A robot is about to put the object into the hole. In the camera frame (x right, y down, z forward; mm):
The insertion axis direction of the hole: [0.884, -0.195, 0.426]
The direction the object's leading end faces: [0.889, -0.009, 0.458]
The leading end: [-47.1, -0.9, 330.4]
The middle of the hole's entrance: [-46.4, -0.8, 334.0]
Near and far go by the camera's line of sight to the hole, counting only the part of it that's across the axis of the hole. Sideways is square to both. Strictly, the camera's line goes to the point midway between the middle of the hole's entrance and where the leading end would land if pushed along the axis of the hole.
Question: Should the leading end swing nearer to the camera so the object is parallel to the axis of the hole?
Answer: yes
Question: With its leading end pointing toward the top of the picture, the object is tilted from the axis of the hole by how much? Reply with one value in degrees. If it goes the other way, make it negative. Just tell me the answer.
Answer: -11
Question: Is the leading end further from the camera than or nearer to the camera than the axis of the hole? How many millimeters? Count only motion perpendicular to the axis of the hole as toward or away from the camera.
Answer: 3.0 mm nearer
